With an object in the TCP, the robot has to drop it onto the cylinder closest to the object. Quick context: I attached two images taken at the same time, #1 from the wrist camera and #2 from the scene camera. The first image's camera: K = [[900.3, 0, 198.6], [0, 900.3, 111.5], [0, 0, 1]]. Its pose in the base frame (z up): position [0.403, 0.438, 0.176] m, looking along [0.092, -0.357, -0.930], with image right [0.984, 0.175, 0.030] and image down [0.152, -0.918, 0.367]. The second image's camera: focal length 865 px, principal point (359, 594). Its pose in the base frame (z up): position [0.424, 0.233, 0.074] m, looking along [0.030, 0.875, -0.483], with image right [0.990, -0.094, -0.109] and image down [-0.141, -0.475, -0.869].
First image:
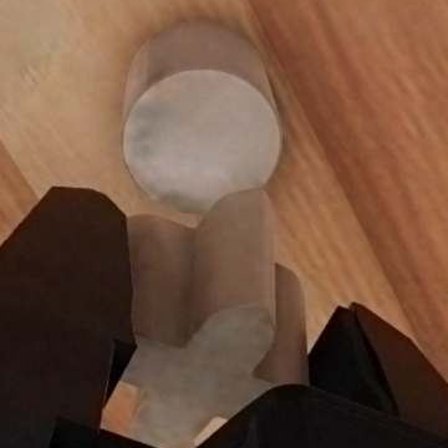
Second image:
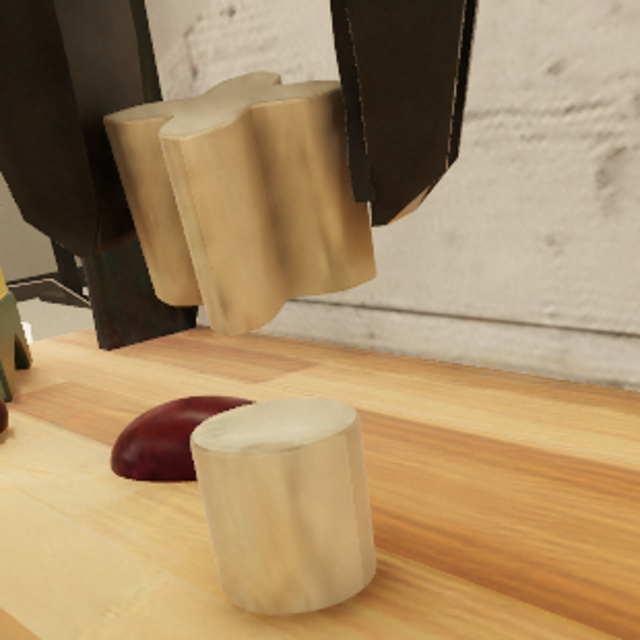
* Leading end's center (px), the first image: (209, 261)
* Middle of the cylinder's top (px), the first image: (201, 144)
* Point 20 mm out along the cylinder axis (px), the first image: (205, 195)
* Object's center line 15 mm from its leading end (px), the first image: (203, 331)
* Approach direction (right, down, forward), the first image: [-0.03, -0.37, 0.93]
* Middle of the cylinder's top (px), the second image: (274, 422)
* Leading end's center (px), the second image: (264, 287)
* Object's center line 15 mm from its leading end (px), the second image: (240, 178)
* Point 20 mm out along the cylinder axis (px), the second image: (254, 299)
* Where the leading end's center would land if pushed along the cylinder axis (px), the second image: (288, 438)
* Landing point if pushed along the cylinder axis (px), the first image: (204, 194)

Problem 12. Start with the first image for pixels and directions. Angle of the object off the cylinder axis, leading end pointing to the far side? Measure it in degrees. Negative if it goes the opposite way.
-10

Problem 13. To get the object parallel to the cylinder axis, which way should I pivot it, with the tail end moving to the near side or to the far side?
Near side

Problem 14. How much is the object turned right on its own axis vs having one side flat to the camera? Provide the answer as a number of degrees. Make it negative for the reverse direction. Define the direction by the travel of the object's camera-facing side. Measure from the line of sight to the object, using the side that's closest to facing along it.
-22

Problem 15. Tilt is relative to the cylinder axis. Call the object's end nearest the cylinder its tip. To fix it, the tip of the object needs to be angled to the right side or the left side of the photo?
It needs to be angled to the left side.

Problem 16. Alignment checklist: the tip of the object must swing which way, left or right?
left

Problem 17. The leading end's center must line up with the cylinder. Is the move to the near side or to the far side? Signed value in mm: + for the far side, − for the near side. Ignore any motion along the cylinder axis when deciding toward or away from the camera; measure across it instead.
-10

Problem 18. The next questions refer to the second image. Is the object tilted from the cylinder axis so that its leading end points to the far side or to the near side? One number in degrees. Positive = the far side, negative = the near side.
12

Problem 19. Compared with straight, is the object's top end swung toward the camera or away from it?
The top end is swung toward the camera.
